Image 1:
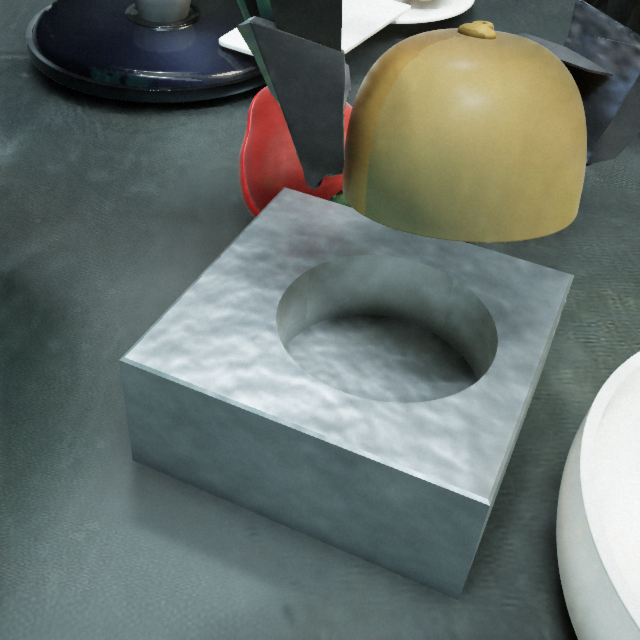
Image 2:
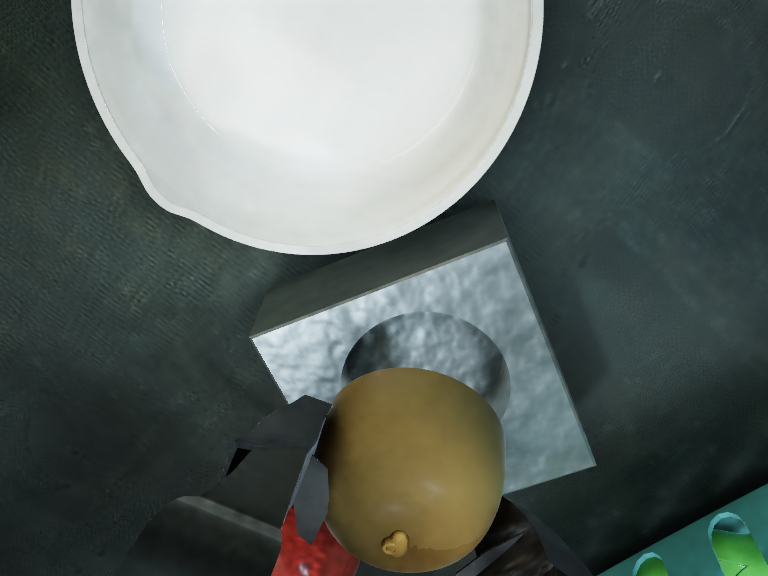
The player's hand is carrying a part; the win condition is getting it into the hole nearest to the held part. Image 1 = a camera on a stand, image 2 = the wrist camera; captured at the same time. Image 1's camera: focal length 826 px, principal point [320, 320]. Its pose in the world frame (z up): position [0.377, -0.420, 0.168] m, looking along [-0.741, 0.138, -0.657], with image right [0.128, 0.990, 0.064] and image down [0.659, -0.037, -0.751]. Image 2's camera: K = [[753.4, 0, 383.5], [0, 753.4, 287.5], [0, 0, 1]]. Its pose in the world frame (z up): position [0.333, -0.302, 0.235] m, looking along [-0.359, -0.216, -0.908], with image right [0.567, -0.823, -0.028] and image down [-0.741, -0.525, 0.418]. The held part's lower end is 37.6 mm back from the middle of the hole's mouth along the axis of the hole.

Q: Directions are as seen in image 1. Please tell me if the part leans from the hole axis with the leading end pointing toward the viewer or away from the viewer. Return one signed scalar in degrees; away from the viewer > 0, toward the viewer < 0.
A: -11
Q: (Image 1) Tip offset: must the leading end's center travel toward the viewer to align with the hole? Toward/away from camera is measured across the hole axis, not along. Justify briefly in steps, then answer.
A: Image 1: leading end at [458, 198], hole at [387, 321]
Image 2: leading end at [411, 436], hole at [423, 389]
Let g be the gap along the axis, d the offset away from image 1's camera, and s the offset to the right in image 1
s ≈ 10.3 mm
In image 1 it looks 26.5 mm out along the axis: 0.76 g + 0.65 d - 0.02 s = 26.5
In image 2 it looks -3.4 mm across the axis (right is positive): -0.83 d - 0.55 s = -3.4
Solving: g = 37.5 mm, d = -2.7 mm
So: No
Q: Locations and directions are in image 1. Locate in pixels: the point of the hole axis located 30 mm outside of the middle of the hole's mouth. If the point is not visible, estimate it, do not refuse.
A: [404, 214]
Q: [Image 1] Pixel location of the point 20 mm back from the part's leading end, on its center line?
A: [470, 98]
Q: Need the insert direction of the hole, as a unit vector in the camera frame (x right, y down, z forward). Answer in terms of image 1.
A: [-0.06, 0.75, 0.66]
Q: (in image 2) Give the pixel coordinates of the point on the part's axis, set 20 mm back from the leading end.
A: [402, 499]
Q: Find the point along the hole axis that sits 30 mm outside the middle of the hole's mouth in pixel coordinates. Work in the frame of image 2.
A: [426, 450]
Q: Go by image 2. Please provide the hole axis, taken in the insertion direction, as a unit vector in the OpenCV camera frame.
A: [0.03, -0.42, 0.91]
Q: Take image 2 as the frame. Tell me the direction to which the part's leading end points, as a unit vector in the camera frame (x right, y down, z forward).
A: [0.13, -0.56, 0.82]
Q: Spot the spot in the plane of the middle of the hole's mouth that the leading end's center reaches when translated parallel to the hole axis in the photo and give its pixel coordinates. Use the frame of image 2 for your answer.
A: [411, 360]
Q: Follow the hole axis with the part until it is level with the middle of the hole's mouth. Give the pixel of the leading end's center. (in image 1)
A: [430, 337]
